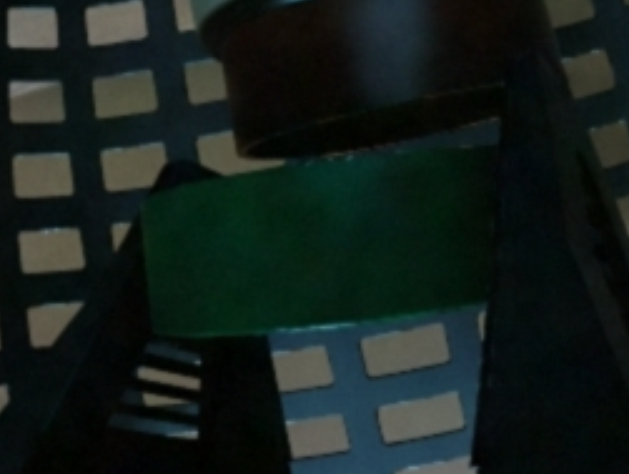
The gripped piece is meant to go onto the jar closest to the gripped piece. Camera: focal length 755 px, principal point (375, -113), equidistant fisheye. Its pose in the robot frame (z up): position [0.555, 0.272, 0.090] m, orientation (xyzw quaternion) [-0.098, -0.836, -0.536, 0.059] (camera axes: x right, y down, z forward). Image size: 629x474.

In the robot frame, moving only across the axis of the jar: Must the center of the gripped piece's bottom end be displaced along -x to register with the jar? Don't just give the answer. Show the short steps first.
Move right ≈ 11.4 mm, along [-1.00, 0.08, 0.00]
Move to the far side ≈ 7.6 mm, along [0.08, 1.00, 0.00]
x: 11.4 × -1.0 + 7.6 × 0.08 = -10.8 mm
So: Yes
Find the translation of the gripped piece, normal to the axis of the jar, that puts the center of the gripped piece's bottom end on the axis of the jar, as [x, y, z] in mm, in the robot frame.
[-10.7, 8.5, 0.0]
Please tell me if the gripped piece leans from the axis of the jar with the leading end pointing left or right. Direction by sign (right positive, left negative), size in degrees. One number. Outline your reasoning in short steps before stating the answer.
Leading end at (349, 193)
20 mm back along its center line: (366, 313)
If it were straight, that would be at (374, 311)
The difference has a component of 8.1 px left
At about 6.32 px/mm, that's 8.1 / 6.32 = 1.3 mm
Its back end leans asin(1.3 / 20) = 4° that way, so its leading end points right
So: 4
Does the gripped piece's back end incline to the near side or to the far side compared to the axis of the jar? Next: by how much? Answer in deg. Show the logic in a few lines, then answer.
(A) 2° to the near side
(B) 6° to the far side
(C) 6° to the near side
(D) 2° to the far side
If it were straight, the gripped piece would be seen about 88° from end-on
It's seen about 82° from end-on
Its back end leans 88 - 82 = 6° to the near side, so its leading end points to the far side
So: C
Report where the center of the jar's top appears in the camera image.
(404, 125)
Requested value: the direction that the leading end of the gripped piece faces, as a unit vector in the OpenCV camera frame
[-0.14, -0.85, 0.51]
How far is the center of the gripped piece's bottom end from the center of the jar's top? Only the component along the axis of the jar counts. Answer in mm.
10.1 mm
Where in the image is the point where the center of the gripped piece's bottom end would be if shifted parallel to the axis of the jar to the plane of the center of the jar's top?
(337, 134)
